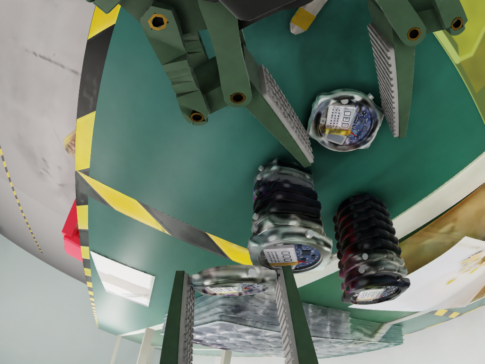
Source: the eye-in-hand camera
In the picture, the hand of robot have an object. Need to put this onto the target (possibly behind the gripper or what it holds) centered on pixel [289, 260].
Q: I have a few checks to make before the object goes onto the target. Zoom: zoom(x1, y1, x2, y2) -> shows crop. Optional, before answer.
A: zoom(80, 84, 360, 364)
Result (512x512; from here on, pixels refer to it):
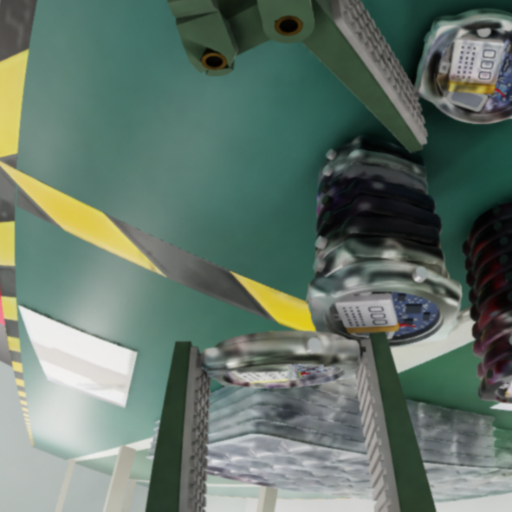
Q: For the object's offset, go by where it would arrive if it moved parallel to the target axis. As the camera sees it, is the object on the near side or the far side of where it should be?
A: the far side
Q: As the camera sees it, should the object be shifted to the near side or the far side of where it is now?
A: the near side
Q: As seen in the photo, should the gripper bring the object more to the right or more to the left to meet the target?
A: It should bring it more to the right.
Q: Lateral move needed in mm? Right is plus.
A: 31 mm
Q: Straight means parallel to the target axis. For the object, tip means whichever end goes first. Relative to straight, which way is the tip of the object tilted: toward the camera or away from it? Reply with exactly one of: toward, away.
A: toward
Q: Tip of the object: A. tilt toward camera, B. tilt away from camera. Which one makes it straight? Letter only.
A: B
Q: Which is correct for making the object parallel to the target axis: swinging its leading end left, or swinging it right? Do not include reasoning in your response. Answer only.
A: right
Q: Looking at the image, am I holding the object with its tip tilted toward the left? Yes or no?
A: Yes
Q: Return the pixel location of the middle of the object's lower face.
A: (282, 348)
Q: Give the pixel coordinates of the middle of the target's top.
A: (383, 321)
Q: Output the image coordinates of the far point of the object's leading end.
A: (285, 362)
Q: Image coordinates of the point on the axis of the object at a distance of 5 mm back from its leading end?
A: (283, 363)
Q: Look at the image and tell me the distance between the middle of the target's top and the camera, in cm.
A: 14.6 cm
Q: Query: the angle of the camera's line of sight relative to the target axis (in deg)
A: 63.2°
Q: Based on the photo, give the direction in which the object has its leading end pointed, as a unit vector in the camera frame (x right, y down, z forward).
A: [-0.06, -0.81, 0.58]
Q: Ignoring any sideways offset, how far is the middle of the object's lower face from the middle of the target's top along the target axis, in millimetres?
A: 9 mm
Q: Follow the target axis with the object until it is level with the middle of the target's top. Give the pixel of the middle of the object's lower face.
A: (286, 321)
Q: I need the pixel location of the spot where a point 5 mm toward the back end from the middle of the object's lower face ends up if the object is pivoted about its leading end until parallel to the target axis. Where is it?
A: (279, 362)
